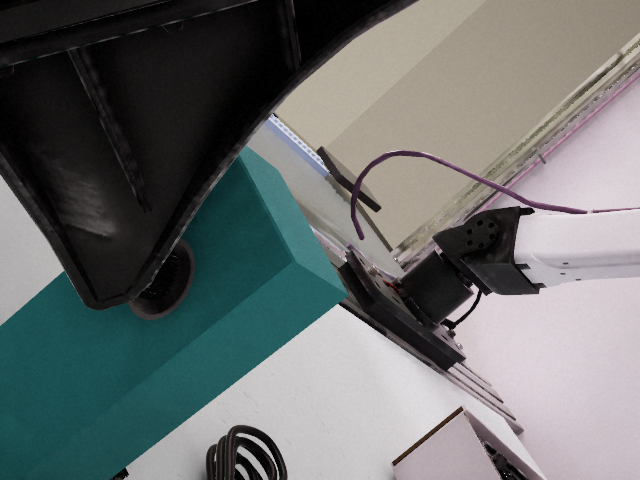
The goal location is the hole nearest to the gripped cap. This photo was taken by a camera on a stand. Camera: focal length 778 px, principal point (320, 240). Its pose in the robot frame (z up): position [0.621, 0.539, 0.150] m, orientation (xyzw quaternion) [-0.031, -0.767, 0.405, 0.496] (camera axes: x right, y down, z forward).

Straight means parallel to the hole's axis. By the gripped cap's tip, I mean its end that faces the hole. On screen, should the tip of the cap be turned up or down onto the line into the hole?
down

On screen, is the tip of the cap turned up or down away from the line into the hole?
up

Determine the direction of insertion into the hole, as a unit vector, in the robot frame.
[-1.00, 0.00, 0.00]

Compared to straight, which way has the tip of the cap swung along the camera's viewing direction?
Toward the camera

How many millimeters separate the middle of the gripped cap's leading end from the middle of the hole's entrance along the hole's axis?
1.8 mm

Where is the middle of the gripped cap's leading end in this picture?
(160, 272)

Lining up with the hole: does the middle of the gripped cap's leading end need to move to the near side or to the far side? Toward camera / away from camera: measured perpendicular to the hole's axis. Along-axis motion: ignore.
Far side

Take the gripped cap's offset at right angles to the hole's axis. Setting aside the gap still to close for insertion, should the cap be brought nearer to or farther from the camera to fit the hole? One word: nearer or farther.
farther

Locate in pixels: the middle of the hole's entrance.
(159, 276)

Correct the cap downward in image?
Yes

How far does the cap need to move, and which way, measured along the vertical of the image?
1.1 mm toward the bottom

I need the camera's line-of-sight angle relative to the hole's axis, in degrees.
47°

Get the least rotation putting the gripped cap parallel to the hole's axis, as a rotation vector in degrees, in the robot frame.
[0, -11, 2]

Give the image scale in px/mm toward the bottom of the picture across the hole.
3.7

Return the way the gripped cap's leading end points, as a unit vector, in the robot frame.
[-0.98, 0.04, 0.19]

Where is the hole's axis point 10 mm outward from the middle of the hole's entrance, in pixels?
(134, 264)

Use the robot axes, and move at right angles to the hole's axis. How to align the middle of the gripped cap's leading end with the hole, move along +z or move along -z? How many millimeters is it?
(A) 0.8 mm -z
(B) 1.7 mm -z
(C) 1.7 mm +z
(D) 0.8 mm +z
B
